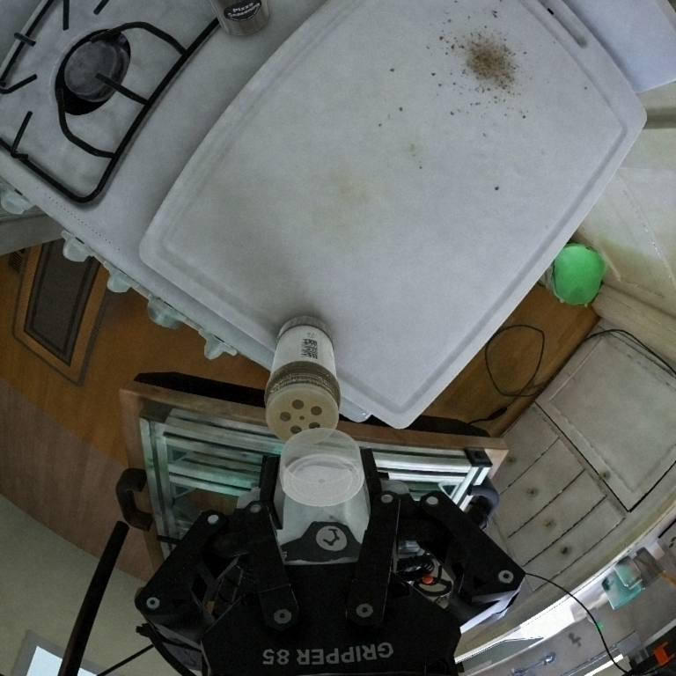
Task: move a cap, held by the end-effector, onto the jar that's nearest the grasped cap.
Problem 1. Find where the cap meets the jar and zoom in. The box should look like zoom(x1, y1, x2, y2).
zoom(240, 340, 420, 520)
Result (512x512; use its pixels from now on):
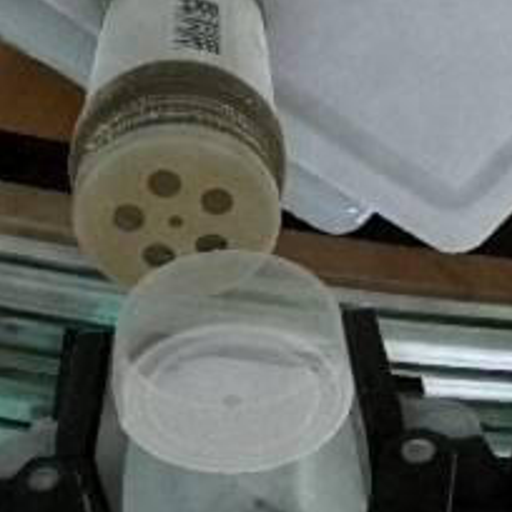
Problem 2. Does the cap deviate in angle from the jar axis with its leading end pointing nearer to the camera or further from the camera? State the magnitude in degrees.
nearer, 3°
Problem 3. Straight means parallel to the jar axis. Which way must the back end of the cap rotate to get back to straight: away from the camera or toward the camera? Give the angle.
Toward the camera, 3°
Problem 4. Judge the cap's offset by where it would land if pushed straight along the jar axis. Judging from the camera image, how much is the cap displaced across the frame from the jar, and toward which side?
9.6 mm toward the right
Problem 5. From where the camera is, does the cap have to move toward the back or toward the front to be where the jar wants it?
front
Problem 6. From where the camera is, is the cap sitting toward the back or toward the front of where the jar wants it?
back
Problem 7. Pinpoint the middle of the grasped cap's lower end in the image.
(229, 335)
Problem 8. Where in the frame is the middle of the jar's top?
(176, 222)
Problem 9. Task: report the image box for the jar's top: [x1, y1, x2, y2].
[70, 132, 281, 301]
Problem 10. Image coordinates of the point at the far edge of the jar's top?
(179, 302)
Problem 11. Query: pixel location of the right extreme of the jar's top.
(282, 220)
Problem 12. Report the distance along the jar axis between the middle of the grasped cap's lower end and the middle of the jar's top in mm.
8.0 mm
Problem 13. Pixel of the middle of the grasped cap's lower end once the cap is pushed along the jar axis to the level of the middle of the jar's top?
(228, 308)
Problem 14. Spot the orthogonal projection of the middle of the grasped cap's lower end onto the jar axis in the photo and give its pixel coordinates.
(175, 248)
